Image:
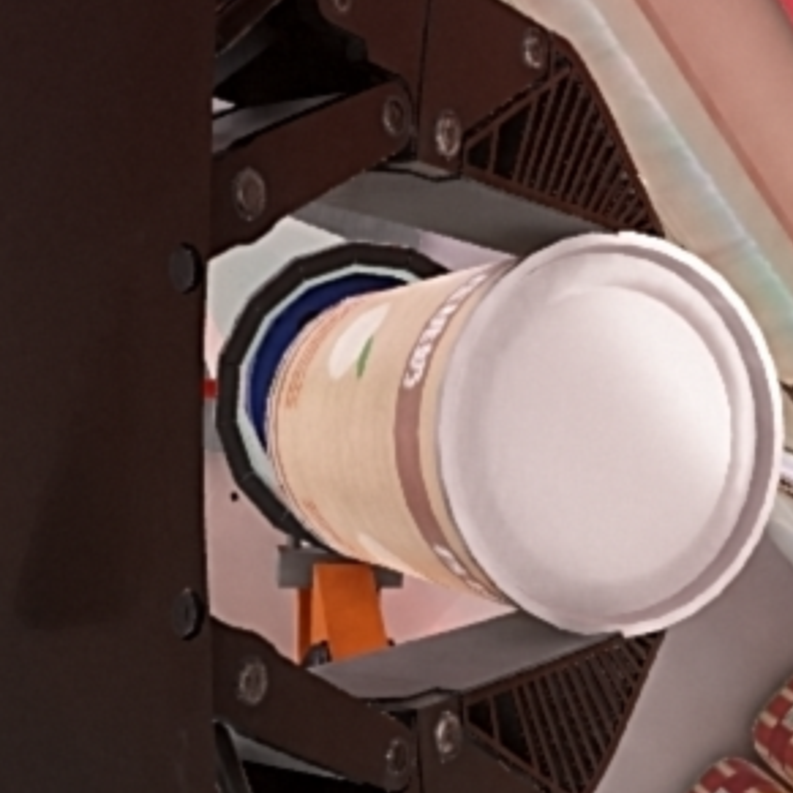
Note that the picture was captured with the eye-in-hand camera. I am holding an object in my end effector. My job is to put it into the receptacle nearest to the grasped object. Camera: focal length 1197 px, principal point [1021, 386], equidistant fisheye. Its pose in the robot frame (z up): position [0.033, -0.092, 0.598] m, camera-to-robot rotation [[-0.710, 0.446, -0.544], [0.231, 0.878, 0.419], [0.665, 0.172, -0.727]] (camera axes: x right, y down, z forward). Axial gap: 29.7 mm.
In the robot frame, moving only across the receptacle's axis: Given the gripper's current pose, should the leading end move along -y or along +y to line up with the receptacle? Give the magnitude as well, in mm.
-y, 0.6 mm
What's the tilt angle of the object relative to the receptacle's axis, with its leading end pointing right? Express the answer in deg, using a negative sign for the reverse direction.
-8.9
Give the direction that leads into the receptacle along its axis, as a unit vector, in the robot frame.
[0.00, 0.00, -1.00]
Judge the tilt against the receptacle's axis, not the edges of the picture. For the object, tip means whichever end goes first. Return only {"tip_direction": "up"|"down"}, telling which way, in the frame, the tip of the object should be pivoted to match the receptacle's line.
{"tip_direction": "up"}
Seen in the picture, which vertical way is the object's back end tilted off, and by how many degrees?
Up, 9.6°
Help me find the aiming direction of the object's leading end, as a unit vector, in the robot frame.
[0.20, 0.11, -0.97]
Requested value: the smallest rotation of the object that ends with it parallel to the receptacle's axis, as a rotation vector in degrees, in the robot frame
[-6, 12, 0]
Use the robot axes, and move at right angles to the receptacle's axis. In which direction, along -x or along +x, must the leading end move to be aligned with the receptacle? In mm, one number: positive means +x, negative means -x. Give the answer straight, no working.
0.3
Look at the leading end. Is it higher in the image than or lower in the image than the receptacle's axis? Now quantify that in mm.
Lower, 0.5 mm
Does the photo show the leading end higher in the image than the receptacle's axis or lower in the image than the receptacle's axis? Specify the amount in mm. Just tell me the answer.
Lower, 0.5 mm
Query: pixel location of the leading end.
[392, 427]
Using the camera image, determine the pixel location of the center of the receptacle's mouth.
[366, 401]
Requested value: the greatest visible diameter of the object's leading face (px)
272 px
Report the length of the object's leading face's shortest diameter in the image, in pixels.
244 px
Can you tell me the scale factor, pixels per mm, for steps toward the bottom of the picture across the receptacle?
4.0
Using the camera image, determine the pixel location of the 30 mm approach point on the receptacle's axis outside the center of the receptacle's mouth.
[390, 426]
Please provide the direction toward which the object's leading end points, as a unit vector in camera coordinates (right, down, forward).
[-0.76, 0.02, 0.65]
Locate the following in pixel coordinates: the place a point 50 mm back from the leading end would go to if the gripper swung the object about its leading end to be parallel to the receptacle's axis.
[447, 481]
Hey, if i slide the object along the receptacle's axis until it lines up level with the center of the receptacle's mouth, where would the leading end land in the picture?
[368, 403]
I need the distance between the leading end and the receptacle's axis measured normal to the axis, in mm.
0.7 mm
